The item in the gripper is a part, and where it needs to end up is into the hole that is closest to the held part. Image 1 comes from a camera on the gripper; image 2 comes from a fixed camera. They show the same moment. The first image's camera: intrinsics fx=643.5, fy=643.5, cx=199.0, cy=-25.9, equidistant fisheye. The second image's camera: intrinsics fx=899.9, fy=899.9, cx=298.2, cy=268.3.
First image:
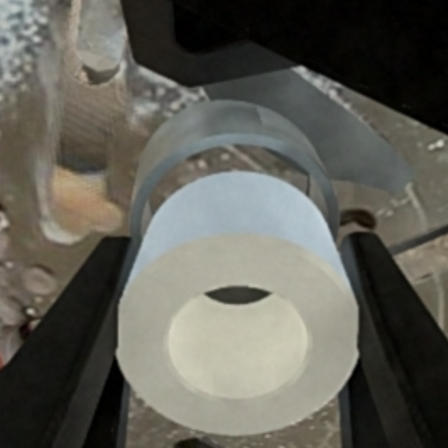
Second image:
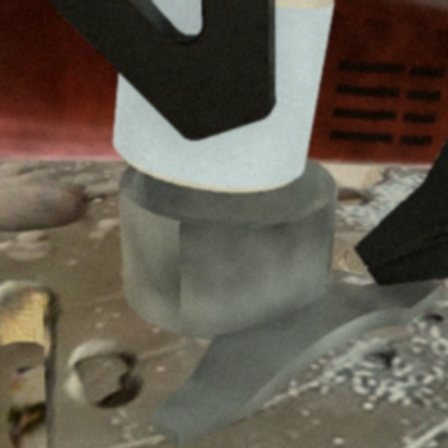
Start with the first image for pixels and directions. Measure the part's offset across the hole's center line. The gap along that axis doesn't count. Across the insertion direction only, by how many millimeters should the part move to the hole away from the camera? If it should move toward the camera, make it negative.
-3.7 mm

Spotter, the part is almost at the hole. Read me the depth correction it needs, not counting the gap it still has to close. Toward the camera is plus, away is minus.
+3.7 mm

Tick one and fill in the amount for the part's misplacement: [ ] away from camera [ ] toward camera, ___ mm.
Away from camera, 3.7 mm

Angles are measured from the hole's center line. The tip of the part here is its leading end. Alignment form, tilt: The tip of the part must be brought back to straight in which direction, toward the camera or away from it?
The tip must be brought back 7° toward the camera.

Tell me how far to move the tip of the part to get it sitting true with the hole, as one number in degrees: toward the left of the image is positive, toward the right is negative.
3°
